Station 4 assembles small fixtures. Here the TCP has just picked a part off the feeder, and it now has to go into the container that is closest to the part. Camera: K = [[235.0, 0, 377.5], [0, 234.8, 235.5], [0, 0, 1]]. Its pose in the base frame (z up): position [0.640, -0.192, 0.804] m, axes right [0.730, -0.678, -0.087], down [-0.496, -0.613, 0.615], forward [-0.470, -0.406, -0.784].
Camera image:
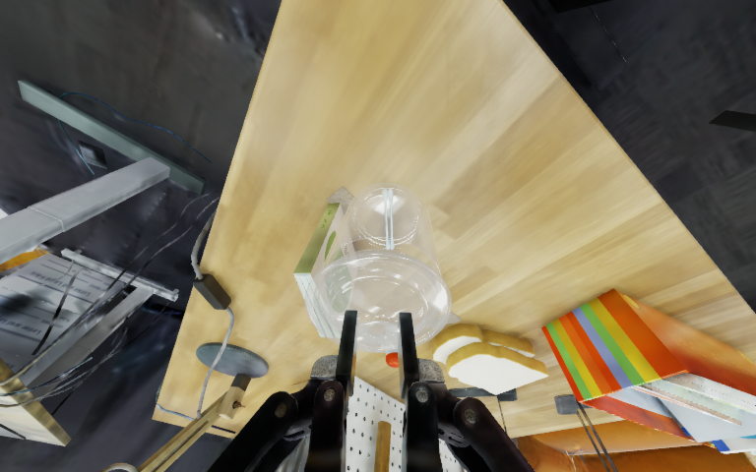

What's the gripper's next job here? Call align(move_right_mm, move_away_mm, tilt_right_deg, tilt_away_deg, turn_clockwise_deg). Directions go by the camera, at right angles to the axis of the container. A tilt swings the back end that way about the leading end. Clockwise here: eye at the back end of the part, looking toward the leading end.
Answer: align(1.0, 4.7, -3, 6, 0)

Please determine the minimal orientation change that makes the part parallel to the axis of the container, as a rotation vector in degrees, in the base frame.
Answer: [1, -7, 0]

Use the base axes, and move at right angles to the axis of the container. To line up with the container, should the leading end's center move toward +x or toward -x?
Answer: -x

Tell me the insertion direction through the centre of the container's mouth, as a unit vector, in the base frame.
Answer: [0.00, 0.00, -1.00]

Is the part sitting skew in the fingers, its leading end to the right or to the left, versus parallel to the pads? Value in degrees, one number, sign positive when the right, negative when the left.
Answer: 0
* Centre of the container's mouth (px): [381, 283]
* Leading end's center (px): [378, 297]
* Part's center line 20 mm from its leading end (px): [377, 322]
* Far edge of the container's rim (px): [377, 316]
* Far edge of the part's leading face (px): [375, 335]
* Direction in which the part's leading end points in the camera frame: [0.02, -0.54, 0.84]
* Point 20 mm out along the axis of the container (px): [379, 305]
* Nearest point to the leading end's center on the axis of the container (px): [379, 302]
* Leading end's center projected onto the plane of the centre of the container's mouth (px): [380, 278]
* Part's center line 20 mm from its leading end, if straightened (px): [375, 324]
